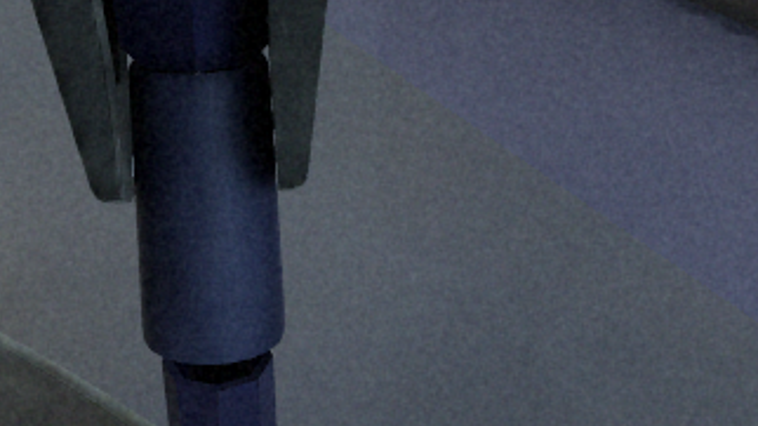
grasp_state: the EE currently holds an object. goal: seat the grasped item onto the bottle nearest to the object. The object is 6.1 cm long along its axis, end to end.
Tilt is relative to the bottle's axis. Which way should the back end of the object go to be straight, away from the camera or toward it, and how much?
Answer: Toward the camera, 8.4 degrees.
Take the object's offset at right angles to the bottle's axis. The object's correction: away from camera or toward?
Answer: Toward the camera.
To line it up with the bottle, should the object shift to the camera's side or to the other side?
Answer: the camera's side
